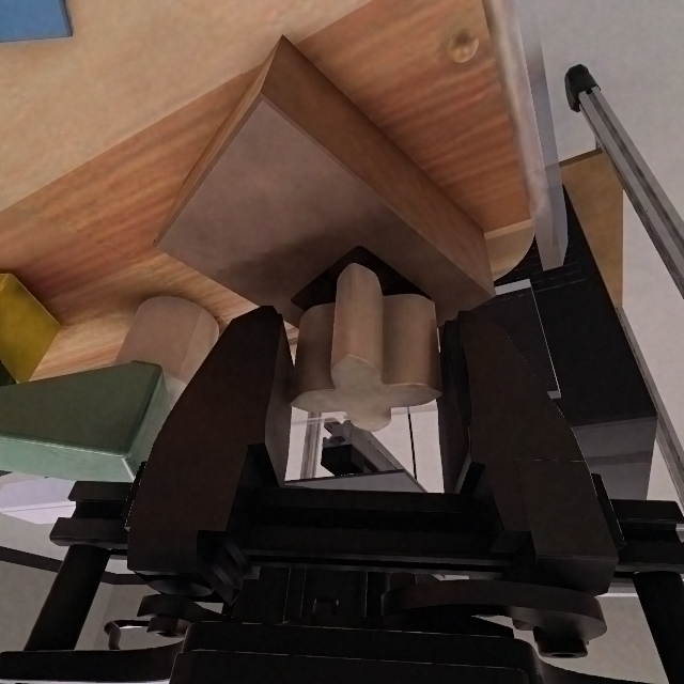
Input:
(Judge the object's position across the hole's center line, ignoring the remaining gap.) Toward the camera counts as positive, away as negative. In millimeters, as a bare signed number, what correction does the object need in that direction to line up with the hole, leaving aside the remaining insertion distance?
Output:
1.5
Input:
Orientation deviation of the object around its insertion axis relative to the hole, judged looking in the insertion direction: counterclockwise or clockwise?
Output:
counterclockwise
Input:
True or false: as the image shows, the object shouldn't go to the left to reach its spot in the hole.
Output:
False
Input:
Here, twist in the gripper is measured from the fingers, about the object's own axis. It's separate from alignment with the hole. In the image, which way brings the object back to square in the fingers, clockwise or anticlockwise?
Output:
anticlockwise
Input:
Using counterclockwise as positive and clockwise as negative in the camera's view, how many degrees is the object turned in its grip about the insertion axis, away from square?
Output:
-35°
